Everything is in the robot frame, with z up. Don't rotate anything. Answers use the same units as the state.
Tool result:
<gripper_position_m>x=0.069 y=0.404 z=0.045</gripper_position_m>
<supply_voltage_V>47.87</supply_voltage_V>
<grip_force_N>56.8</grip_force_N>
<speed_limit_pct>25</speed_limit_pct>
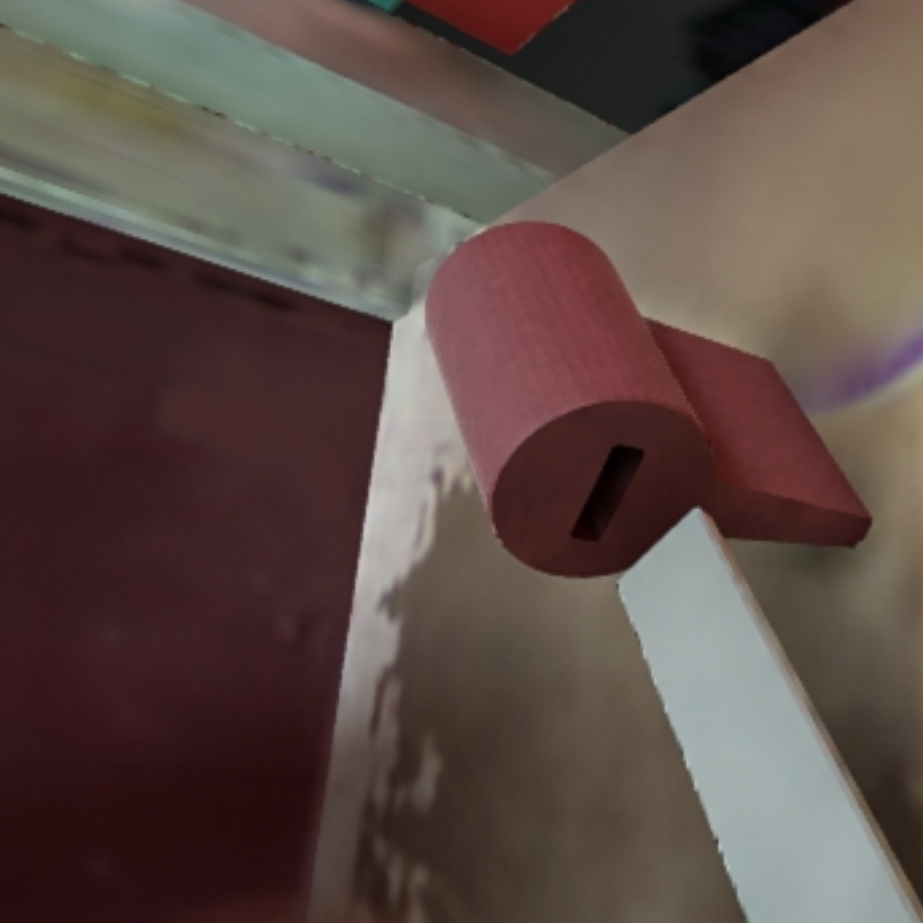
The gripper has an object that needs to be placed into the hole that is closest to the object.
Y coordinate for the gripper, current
0.404
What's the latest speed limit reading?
25%
